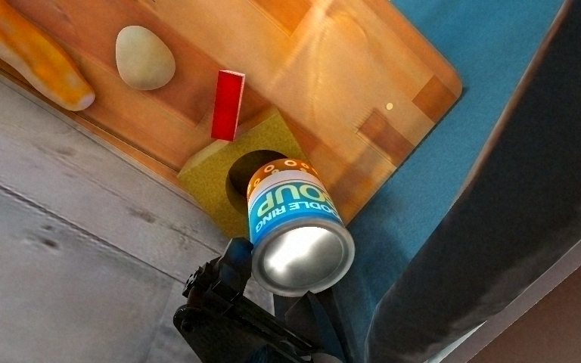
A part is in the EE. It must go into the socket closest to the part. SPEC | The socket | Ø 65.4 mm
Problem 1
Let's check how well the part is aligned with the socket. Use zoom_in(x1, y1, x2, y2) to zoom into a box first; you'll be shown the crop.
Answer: zoom_in(160, 100, 370, 310)
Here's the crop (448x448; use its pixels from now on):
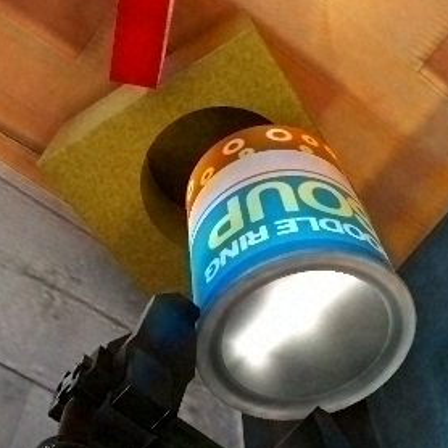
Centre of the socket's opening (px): (222, 184)
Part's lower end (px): (266, 197)
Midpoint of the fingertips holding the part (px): (227, 384)
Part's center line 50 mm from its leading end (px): (289, 276)
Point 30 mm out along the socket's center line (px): (226, 215)
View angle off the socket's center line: 22°
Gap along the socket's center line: 7.9 mm
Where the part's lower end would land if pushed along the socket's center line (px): (264, 189)
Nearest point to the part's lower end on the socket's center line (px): (223, 192)
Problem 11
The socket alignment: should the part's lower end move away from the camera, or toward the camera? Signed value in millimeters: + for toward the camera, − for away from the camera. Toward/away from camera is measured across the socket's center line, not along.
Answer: 5.7
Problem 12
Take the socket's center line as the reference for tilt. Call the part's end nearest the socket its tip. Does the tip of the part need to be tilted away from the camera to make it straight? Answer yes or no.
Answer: yes
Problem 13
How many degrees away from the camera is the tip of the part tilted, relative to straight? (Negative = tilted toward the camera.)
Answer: -9°
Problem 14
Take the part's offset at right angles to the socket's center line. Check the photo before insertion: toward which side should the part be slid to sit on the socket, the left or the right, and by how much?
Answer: The left, 16.5 mm
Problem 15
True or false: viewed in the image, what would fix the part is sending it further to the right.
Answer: False
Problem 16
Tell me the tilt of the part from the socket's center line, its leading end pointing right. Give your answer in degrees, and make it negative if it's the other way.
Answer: -1
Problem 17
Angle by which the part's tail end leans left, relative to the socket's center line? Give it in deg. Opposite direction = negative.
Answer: -1
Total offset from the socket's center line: 17.4 mm
